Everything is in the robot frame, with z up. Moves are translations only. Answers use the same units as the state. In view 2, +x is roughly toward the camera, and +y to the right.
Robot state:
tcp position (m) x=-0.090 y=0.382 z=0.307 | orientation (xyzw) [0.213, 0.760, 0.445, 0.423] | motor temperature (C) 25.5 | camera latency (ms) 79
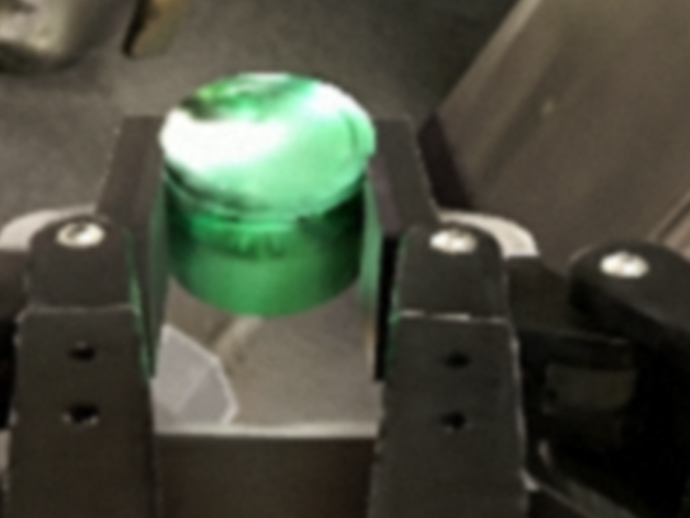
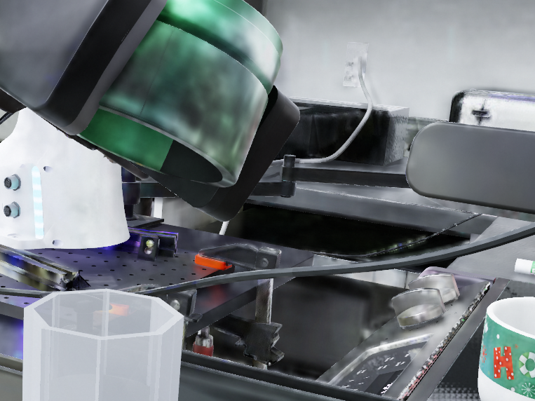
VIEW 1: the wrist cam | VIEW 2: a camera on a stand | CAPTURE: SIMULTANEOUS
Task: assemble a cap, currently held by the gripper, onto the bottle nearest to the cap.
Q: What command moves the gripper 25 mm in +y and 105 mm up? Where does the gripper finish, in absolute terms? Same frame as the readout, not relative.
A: x=-0.090 y=0.407 z=0.412
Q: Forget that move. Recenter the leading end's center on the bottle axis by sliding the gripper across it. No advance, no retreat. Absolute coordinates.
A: x=-0.098 y=0.379 z=0.307
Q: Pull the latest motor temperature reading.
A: 25.5 C
